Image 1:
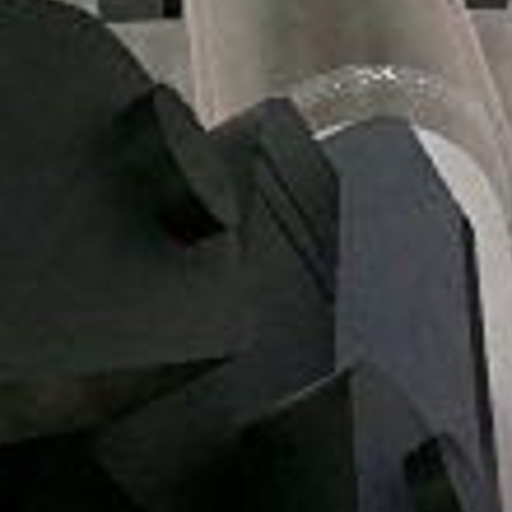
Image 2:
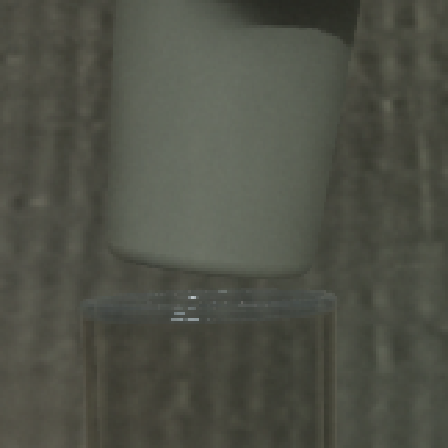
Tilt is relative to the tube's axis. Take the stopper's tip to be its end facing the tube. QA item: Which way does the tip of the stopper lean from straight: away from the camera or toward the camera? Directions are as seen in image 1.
The tip leans 4° away from the camera.
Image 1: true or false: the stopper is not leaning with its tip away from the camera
false
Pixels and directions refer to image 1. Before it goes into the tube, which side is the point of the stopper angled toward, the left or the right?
It's angled toward the right.
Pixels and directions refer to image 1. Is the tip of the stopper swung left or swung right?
It's swung right.
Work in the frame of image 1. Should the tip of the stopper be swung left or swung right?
It should be swung left.
